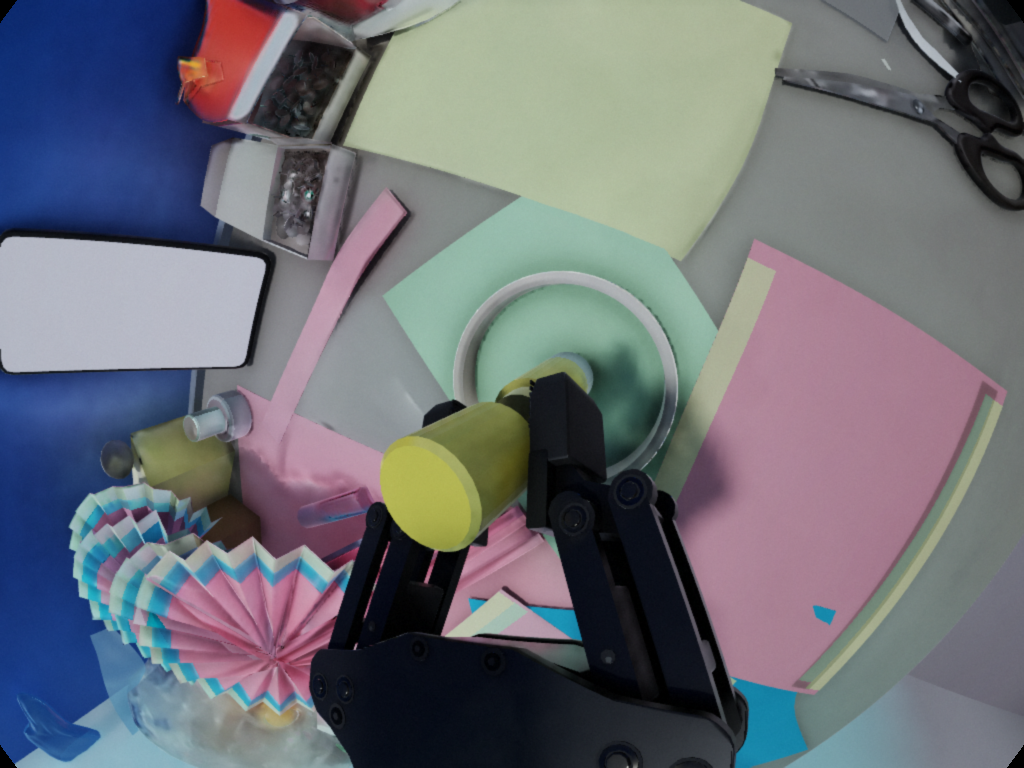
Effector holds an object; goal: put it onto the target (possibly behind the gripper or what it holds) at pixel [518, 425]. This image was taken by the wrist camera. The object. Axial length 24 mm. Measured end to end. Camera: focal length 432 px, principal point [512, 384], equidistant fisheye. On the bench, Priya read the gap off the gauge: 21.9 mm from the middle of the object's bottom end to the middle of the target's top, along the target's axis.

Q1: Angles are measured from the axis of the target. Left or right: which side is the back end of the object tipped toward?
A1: Left

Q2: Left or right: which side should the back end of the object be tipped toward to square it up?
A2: Right
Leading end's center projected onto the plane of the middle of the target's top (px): [524, 420]
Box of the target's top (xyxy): [488, 394, 549, 455]

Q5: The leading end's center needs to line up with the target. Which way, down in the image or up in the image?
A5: Down

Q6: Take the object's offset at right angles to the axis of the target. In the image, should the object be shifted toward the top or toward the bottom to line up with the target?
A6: Toward the bottom
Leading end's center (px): [494, 450]
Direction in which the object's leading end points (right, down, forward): [0.45, -0.20, 0.87]
